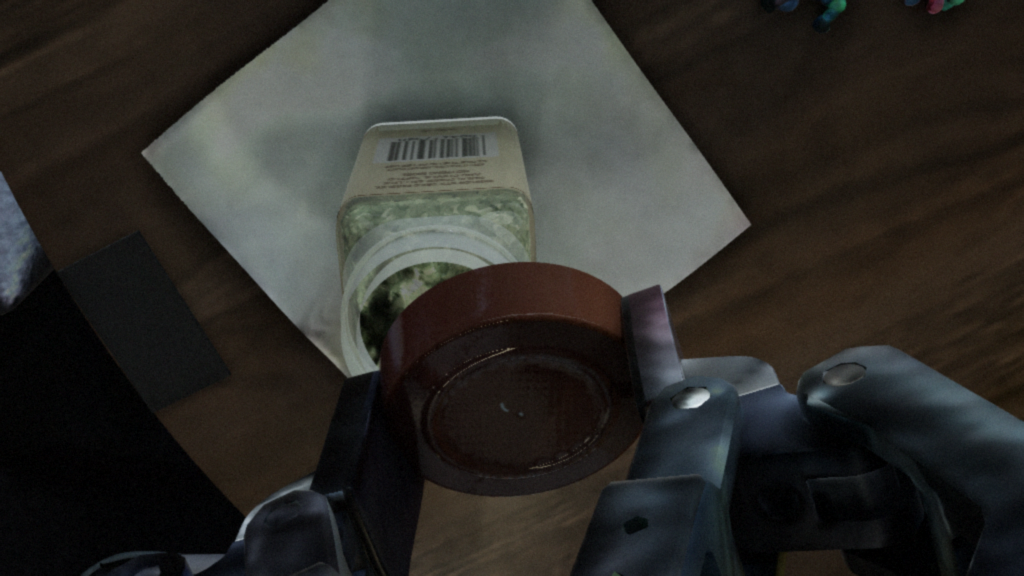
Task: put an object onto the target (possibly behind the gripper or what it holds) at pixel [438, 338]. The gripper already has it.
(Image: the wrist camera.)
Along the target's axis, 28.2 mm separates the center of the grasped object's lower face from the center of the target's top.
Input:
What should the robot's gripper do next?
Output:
Tilt the object's rear end 5 degrees to the left and 23 degrees nearer to the camera, pivoting on its leading end. Move the object 13 mm to the left and 8 mm further from the camera. Then push it straight on.
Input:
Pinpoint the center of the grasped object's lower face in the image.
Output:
(511, 359)
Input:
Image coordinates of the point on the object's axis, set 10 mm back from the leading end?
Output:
(519, 404)
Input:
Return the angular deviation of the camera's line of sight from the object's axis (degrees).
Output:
47 degrees
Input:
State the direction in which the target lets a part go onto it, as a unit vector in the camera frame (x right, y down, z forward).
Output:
[-0.04, -0.35, 0.94]
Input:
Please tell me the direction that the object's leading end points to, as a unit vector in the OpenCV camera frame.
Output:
[-0.13, -0.68, 0.73]
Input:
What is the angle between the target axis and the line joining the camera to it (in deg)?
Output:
23 degrees
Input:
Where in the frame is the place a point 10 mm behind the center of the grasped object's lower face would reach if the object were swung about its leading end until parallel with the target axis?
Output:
(514, 385)
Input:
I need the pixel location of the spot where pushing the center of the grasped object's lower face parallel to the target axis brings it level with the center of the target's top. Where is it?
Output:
(505, 300)
